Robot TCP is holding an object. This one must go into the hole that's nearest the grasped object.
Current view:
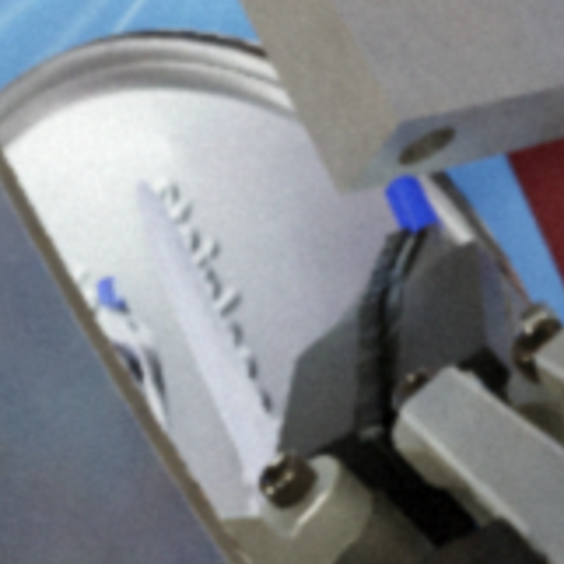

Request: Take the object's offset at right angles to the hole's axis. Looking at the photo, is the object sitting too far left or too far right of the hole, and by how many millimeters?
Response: Too far left, 6.7 mm
